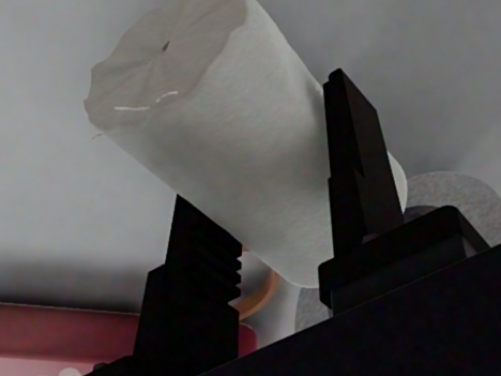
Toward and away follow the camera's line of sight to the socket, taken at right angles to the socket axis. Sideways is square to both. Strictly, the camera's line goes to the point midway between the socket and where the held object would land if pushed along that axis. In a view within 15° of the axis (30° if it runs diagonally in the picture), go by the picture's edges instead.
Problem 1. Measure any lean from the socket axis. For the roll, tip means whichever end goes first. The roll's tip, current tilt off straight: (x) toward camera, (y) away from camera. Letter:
y

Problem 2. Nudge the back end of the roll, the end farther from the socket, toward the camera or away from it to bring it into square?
Away from it

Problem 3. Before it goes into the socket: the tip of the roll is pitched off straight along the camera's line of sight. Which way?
Away from the lens
